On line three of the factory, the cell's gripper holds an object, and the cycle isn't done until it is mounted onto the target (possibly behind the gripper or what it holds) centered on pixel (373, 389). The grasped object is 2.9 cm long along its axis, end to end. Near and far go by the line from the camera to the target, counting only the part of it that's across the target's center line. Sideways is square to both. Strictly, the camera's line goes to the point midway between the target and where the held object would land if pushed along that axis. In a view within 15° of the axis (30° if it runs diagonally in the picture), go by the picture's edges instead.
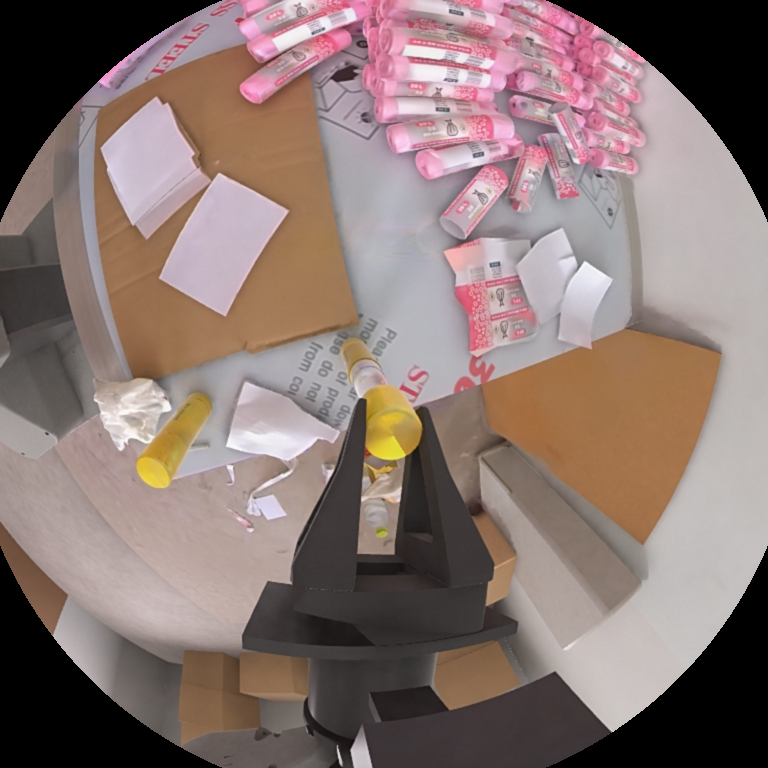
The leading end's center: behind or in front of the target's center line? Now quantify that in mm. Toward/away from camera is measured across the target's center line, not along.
In front, 3.7 mm

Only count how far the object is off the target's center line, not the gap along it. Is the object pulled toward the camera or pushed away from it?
pulled
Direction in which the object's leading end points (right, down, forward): [-0.15, -0.32, 0.94]
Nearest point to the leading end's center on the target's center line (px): (385, 414)
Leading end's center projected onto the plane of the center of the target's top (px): (371, 384)

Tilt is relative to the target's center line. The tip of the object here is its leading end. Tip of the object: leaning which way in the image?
Right

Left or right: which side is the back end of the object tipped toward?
Left
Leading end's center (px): (383, 408)
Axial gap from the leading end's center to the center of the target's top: 33.7 mm
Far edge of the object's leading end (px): (393, 428)

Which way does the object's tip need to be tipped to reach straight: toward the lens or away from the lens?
Toward the lens, by 4°.

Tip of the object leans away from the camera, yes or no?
Yes
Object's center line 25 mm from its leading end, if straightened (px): (396, 433)
